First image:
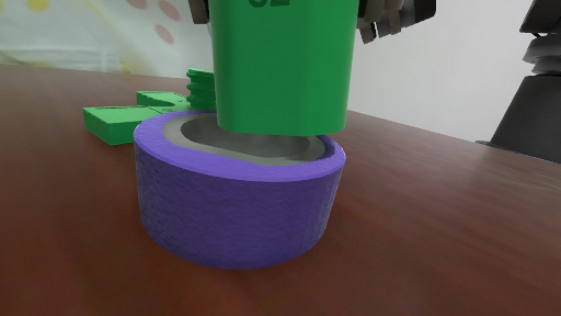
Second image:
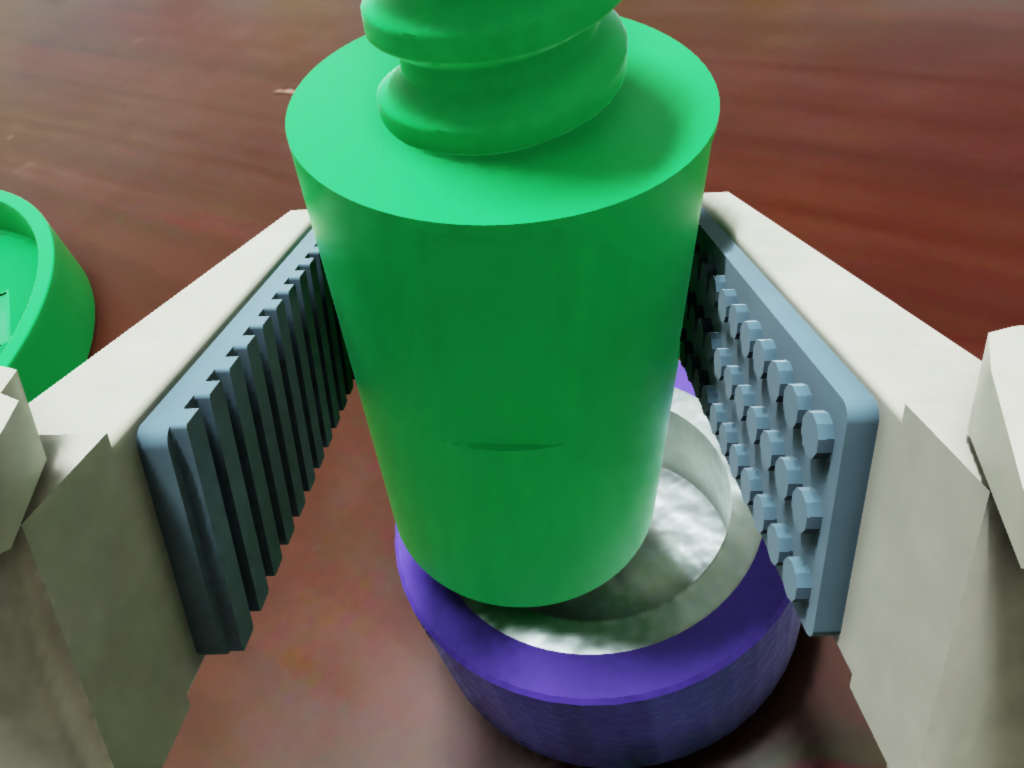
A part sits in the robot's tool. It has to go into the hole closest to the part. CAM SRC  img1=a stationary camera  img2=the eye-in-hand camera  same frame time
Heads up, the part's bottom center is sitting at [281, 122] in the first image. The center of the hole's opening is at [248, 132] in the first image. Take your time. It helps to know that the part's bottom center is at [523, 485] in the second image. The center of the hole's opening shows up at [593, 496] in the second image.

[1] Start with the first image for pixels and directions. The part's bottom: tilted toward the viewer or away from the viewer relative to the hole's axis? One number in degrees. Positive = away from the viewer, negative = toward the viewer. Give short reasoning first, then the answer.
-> If it were straight, the part would be seen about 77° from end-on
It's seen about 80° from end-on
Its tail end leans 80 - 77 = 3° away from the viewer, so its bottom points toward the viewer
Answer: -3
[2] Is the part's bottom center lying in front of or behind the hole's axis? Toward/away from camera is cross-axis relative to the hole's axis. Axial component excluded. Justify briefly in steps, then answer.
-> The first image: bottom at [281, 122], hole at [248, 132]
The second image: bottom at [523, 485], hole at [593, 496]
Let g be the gap along the axis, d the offset away from the first image's camera, and s the offset to the right in the first image
s ≈ 10.6 mm
In the first image it looks 4.9 mm out along the axis: 0.96 g + 0.28 d - 0.02 s = 4.9
In the second image it looks 3.8 mm out along the axis: 0.58 g - 0.81 d - 0.04 s = 3.8
Solving: g = 5.7 mm, d = -1.2 mm
Answer: In front
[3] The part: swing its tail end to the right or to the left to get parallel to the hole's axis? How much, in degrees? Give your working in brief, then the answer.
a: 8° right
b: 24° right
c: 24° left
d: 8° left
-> Bottom at [281, 122]
30 mm back along its center line: [283, 21]
If it were straight, that would be at [298, 21]
The difference has a component of 14.8 px to the left
At about 3.4 px/mm, that's 14.8 / 3.4 = 4.4 mm
Its tail end leans asin(4.4 / 30) = 8° that way, so its bottom points to the right
Answer: a
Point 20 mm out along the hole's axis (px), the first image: [255, 72]
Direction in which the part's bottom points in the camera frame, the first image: [-0.02, 0.94, 0.33]
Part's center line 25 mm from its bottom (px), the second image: [517, 381]
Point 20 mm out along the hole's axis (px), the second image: [576, 417]
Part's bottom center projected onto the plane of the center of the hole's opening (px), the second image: [529, 505]
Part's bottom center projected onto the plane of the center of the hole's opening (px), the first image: [278, 137]
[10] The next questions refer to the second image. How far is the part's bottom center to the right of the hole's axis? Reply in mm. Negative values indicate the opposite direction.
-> -10.6
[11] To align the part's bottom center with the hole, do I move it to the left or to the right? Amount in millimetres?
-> 10.6 mm right
